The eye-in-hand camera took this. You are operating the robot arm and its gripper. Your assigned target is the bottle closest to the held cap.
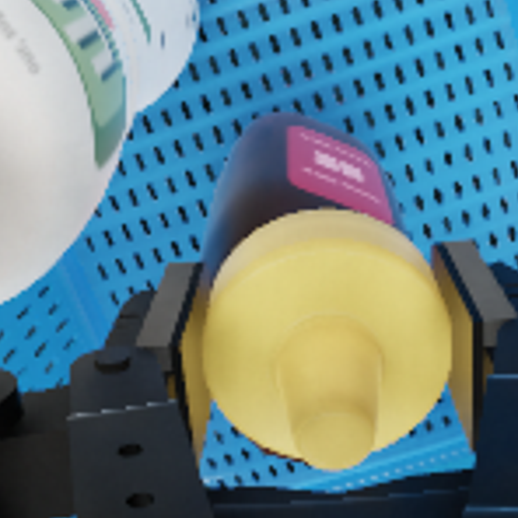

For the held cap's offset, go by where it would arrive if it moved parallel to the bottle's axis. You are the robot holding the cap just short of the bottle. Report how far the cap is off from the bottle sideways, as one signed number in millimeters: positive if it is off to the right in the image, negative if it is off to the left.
+3.4 mm
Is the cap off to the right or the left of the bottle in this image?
The right
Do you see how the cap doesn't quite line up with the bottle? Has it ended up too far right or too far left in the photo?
It's ended up too far right.
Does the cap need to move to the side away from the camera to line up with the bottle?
Yes
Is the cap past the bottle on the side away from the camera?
No
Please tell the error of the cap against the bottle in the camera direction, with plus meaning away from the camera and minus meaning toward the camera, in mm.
-24.7 mm
